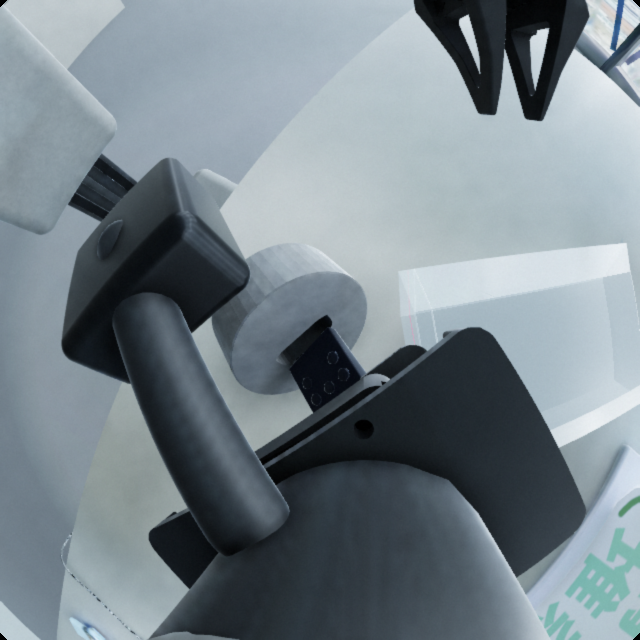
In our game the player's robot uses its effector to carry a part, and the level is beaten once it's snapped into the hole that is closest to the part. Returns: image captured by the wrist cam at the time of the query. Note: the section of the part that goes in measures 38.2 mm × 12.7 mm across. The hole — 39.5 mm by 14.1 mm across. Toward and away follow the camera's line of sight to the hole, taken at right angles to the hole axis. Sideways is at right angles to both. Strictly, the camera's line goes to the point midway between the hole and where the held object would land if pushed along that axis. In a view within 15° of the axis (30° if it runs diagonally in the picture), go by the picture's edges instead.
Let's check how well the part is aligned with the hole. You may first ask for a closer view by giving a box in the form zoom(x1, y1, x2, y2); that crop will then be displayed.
zoom(220, 270, 360, 410)
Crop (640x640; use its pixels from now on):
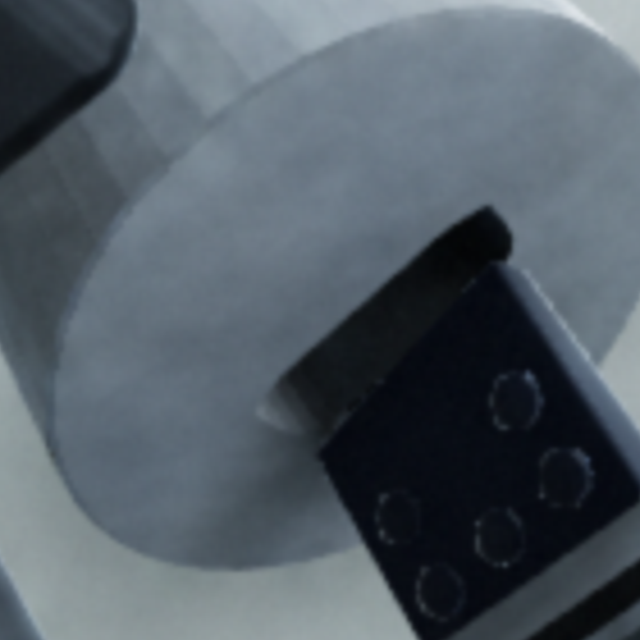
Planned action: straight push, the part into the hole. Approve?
Not yet. Swing the part's back end 6° to the right and 10° toward the viewer, pivoting on its leading end. Twist it 23° clockwise, as seen from its back end. Move the part 3.1 mm toward the viewer. Then push it straight in.
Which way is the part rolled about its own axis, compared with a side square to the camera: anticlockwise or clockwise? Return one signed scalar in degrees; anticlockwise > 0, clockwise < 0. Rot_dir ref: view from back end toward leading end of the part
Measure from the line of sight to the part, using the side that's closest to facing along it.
33
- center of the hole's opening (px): (389, 326)
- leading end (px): (419, 360)
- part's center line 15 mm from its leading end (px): (477, 454)
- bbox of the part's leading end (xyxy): [313, 259, 521, 451]
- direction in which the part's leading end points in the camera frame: [-0.48, -0.73, 0.49]
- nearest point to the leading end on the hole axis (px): (408, 350)
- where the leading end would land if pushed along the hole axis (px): (400, 336)
